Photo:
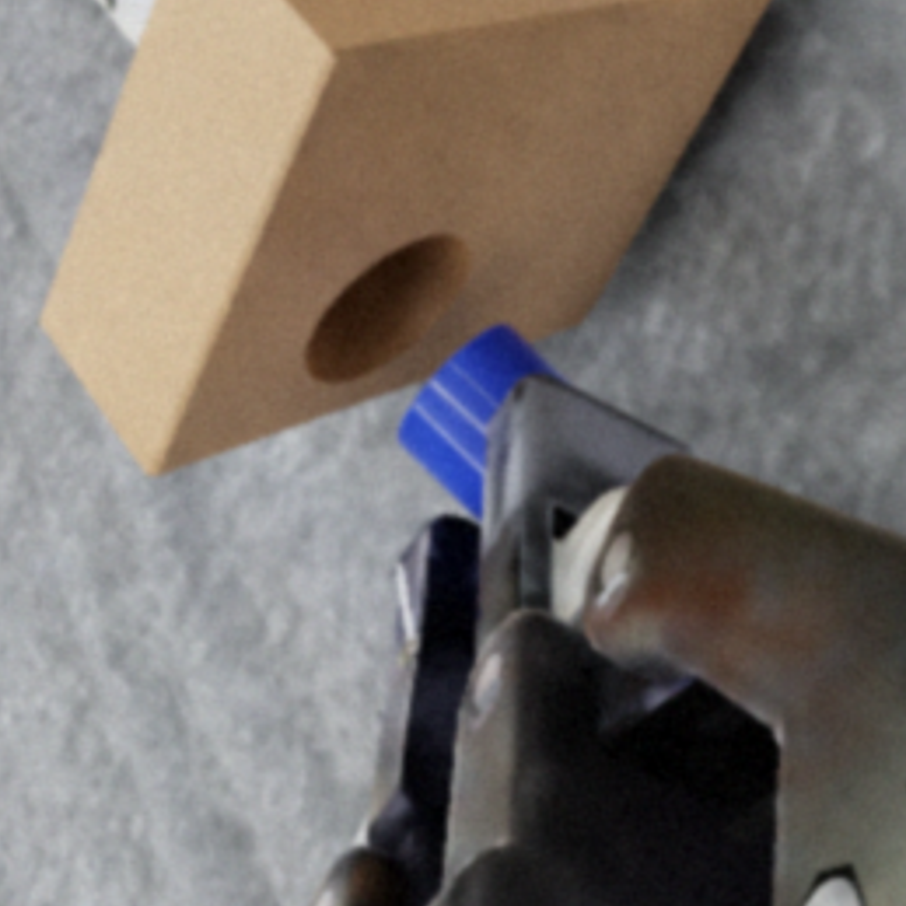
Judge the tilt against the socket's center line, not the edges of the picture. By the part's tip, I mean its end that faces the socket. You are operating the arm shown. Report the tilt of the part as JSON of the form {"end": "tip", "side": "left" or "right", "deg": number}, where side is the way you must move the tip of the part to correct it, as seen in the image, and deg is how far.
{"end": "tip", "side": "right", "deg": 6}
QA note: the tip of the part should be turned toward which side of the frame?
Right
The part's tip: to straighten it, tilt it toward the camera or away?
Away, by 8°.
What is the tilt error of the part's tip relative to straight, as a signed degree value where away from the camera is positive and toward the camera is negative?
-8°
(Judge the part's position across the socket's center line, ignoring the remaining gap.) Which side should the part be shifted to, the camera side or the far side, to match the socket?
The camera side, 7.4 mm.
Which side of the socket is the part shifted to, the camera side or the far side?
The far side, 7.4 mm.
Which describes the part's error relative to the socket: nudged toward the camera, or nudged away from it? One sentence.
It's nudged away from the camera.
